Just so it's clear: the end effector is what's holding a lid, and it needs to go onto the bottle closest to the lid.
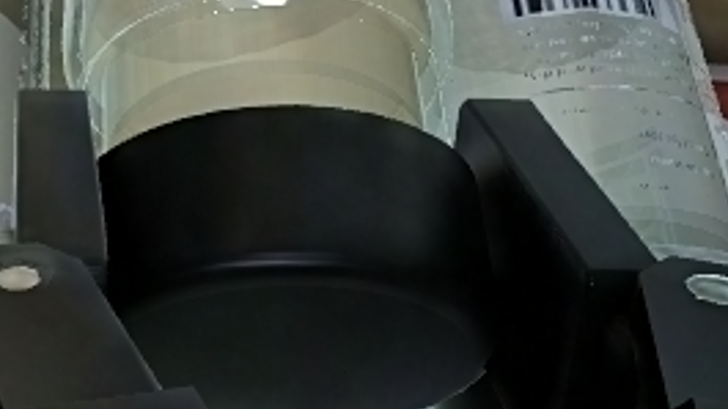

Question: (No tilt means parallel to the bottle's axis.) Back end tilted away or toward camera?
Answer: away
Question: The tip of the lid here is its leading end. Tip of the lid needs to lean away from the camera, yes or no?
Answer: Yes
